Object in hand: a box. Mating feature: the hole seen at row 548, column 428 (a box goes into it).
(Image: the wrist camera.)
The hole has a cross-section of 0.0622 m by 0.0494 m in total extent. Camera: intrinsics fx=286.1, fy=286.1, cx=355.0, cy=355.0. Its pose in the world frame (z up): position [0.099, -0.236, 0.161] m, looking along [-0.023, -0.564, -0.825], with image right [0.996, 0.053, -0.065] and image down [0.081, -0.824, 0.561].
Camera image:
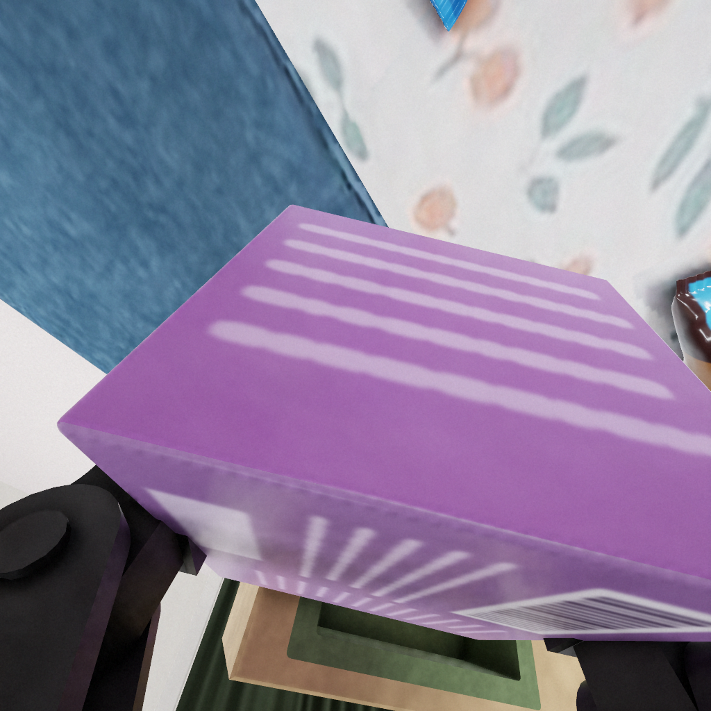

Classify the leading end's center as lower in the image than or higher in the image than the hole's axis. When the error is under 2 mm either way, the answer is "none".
higher
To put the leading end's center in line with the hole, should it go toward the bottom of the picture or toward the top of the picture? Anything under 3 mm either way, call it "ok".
down
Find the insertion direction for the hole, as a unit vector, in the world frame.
[-0.35, -0.89, -0.28]
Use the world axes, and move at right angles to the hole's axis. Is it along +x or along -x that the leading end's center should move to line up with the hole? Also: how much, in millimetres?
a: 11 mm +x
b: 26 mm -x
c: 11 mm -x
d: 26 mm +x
d
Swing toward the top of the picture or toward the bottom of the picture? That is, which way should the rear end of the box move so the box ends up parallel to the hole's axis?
down
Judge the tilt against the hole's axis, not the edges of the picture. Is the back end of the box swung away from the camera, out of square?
No
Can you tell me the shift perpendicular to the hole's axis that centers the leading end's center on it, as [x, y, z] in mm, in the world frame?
[25.6, -11.9, 5.8]
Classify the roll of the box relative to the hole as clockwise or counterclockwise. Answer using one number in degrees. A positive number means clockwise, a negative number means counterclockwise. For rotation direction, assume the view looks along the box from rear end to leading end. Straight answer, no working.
0
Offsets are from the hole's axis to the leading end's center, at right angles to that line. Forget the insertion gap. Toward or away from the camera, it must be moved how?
Away from the camera
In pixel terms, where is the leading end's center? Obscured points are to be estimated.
(363, 497)
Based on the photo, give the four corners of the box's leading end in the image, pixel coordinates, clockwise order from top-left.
(288, 404), (460, 446), (480, 640), (216, 576)
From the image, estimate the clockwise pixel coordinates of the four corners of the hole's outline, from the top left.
(354, 443), (498, 495), (521, 681), (315, 634)
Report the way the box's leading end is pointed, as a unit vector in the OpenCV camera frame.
[-0.17, 0.69, 0.70]
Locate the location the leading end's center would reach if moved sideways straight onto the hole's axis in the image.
(447, 547)
